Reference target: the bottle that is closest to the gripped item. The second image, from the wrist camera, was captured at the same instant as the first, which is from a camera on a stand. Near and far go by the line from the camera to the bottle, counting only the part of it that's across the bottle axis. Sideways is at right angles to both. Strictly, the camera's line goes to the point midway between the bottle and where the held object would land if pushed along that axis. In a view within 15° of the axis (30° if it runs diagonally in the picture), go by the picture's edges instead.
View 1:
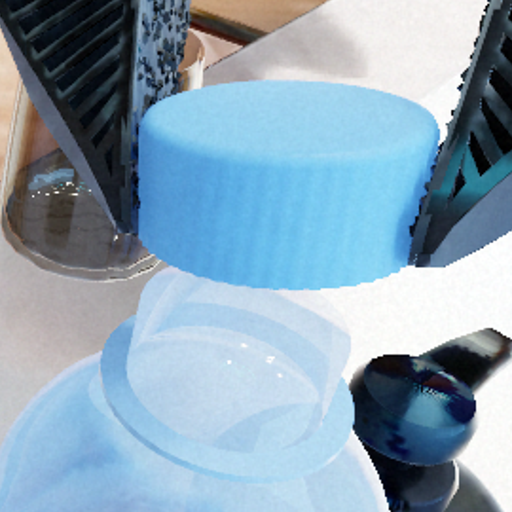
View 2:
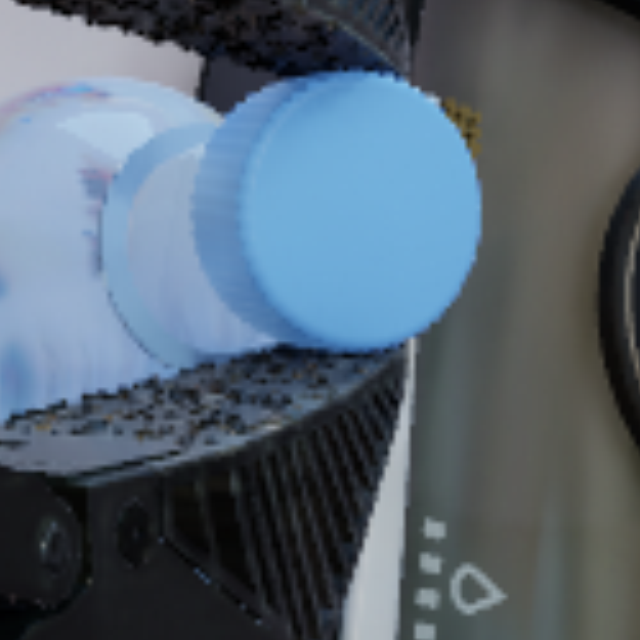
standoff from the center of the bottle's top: 12.9 mm
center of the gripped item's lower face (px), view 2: (311, 211)
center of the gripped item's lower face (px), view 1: (273, 231)
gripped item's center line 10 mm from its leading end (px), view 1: (280, 146)
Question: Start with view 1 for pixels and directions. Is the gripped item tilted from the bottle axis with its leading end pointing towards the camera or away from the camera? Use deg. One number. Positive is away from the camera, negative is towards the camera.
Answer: -8
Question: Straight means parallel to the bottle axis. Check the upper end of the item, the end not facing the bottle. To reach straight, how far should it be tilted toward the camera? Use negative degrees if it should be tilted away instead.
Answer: 8°
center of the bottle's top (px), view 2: (257, 235)
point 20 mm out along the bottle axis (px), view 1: (287, 178)
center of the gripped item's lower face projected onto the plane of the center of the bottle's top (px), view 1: (246, 318)
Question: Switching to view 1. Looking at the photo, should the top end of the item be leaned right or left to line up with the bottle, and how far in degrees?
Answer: Right, 11°
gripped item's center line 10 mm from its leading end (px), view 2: (350, 211)
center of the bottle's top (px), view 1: (243, 319)
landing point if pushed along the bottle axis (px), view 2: (254, 233)
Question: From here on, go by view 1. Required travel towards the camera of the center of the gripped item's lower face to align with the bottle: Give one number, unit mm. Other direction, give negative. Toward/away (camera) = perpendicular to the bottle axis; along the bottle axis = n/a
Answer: 0.4
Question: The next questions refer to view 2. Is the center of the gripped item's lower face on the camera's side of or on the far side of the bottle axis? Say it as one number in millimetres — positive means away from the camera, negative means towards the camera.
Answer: -0.3
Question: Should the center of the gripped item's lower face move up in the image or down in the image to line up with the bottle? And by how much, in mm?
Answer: down, 0.3 mm
